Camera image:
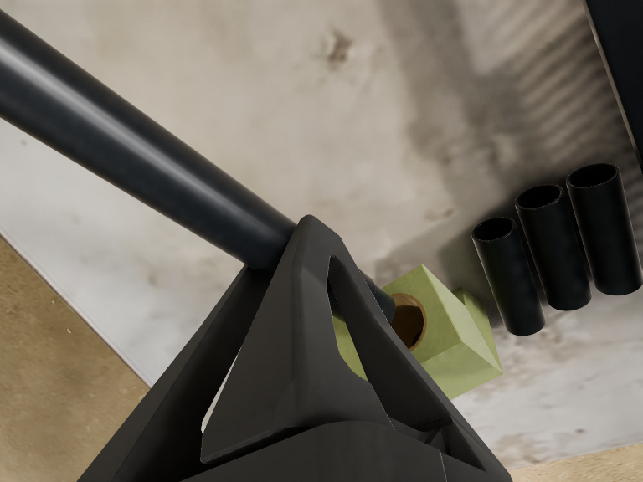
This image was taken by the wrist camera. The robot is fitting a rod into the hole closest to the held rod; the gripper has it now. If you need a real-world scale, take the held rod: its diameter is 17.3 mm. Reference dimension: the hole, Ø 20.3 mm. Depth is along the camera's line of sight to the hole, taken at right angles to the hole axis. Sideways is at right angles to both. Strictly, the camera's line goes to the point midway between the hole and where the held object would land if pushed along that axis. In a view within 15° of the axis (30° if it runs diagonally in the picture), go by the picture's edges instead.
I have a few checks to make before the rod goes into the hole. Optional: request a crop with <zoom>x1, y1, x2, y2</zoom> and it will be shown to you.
<zoom>250, 190, 480, 420</zoom>
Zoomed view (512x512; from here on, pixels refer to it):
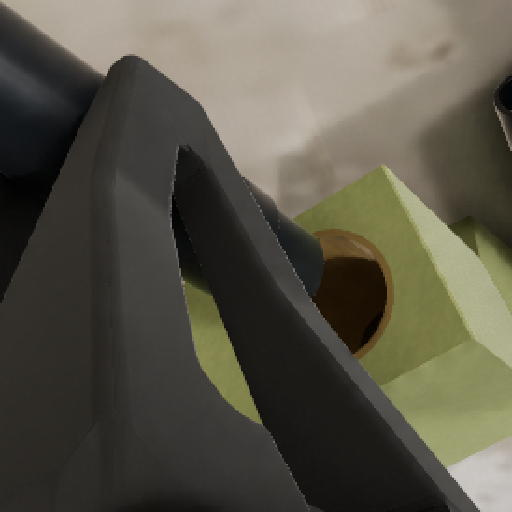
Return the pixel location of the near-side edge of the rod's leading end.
[315, 295]
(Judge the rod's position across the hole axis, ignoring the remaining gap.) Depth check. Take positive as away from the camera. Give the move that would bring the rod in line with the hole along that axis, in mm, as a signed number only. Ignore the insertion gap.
-4.3
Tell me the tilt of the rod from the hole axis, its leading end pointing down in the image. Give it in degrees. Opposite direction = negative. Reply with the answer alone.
+0.2
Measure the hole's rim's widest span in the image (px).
131 px
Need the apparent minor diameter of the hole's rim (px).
117 px
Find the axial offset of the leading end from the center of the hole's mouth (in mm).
6.8 mm
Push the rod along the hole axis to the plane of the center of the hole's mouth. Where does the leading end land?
[302, 287]
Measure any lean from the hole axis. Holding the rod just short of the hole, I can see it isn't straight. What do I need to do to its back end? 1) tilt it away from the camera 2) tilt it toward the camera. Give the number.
2
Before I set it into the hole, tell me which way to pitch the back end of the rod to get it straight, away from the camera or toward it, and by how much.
Toward the camera by 12.4°
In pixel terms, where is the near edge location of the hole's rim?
[375, 332]
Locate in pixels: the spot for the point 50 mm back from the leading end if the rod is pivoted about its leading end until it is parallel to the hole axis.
[90, 149]
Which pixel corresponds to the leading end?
[283, 274]
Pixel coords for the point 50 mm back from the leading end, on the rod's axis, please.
[45, 118]
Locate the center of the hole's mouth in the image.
[324, 298]
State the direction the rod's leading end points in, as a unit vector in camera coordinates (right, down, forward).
[0.66, 0.48, 0.57]
